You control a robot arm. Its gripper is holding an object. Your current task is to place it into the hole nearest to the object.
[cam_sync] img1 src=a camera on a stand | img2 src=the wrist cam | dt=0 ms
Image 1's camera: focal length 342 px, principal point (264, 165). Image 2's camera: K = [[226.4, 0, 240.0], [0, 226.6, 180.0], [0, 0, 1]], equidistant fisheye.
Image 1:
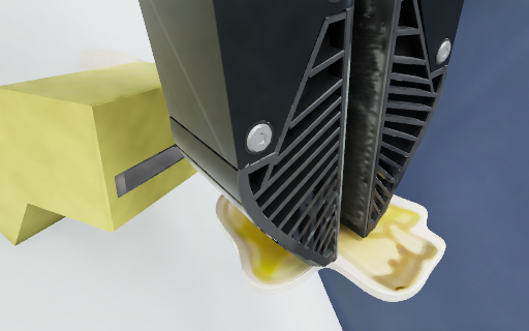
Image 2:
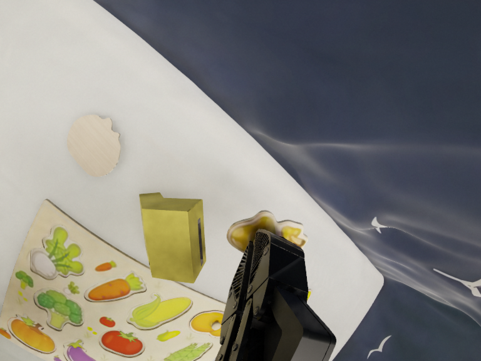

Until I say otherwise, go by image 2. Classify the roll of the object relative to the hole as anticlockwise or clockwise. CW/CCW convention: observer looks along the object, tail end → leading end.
Anticlockwise
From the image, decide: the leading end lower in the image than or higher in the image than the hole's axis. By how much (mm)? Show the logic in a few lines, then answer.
Leading end at (226, 236), hole at (200, 242)
Gap along the axis ≈ 20.1 mm
Pushed straight in, it lands at (203, 234)
Its miss has a component of 8.0 px toward the top of the picture
Scale that way ≈ 1.18 px/mm
Offset = 8.0 / 1.18 = 6.8 mm
=> Higher, 6.8 mm
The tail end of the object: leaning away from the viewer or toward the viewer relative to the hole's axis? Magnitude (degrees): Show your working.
If it were straight, the object would be seen about 80° from end-on
It's seen about 78° from end-on
Its tail end leans 80 - 78 = 2° toward the viewer, so its leading end points away from the viewer
=> Toward, 2°
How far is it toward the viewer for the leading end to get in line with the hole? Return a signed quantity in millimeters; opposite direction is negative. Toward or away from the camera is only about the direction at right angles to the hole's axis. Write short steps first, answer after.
Image 2: leading end at (226, 236), hole at (200, 242)
Image 1: leading end at (220, 198), hole at (163, 160)
Let g be the gap along the axis, d the offset away from image 2's camera, and s the offset downward in image 2
s ≈ -6.8 mm
In image 2 it looks 21.7 mm out along the axis: 0.96 g + 0.28 d + 0.01 s = 21.7
In image 1 it looks 7.8 mm across the axis (down is positive): 0.99 d + 0.12 s = 7.8
Solving: g = 20.1 mm, d = 8.7 mm
=> 8.7
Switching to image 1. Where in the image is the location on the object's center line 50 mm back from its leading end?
(375, 233)
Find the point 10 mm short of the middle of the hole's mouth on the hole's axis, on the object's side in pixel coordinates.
(188, 167)
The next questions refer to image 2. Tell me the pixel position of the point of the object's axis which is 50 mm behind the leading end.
(286, 237)
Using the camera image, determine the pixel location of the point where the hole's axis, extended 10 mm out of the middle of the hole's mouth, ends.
(212, 243)
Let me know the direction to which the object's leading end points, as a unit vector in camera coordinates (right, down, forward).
[-0.99, 0.00, 0.16]
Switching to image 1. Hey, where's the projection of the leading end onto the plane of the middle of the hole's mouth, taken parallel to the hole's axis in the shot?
(170, 185)
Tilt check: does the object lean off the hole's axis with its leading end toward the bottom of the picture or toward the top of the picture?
Down
